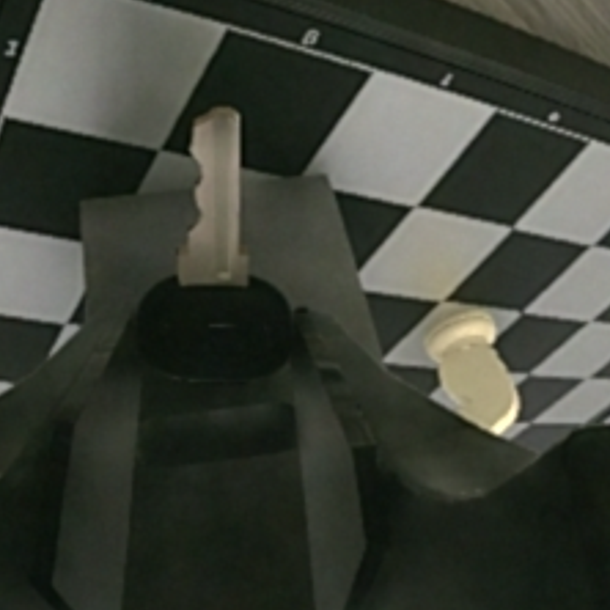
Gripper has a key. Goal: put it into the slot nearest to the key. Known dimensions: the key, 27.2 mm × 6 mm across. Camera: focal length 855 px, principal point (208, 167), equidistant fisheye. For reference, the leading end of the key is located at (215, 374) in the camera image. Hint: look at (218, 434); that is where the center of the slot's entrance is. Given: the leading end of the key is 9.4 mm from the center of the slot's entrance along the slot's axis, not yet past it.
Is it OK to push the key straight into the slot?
Not yet. Twist the key 10° counterclockwise, as seen from its tail end. Shift the key 8.0 mm closer to the camera. Then push it straight in.
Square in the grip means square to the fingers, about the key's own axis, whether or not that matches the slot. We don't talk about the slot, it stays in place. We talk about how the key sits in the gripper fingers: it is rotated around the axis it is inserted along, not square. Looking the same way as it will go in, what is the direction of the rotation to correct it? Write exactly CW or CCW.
CCW
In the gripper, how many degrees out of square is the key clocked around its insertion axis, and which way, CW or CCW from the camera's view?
2° CW
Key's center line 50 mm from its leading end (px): (212, 186)
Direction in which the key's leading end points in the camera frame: [0.02, 0.71, 0.71]
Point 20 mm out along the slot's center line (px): (217, 384)
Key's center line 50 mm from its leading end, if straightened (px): (211, 194)
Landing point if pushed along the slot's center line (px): (216, 398)
